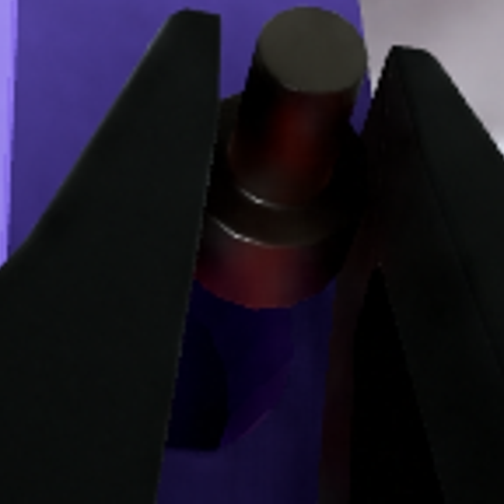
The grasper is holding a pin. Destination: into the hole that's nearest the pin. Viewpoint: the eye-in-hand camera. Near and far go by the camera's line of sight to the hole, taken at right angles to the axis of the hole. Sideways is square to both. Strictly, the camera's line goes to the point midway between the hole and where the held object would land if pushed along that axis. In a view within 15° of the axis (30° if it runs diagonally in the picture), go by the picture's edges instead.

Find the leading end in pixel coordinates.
[260, 227]
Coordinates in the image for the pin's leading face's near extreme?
[202, 291]
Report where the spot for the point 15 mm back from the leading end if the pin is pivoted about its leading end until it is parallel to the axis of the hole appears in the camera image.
[359, 121]
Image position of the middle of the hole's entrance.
[185, 326]
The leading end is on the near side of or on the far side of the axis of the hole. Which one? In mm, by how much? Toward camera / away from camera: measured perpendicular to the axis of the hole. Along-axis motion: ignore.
far side, 1.5 mm
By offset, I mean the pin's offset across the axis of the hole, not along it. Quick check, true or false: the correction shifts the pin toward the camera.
True
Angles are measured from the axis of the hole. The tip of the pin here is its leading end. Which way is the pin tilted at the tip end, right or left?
Right
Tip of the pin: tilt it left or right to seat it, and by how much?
Left by 15.3°
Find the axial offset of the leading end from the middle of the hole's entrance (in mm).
12.7 mm
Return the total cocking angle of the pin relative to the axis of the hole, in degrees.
16.2°
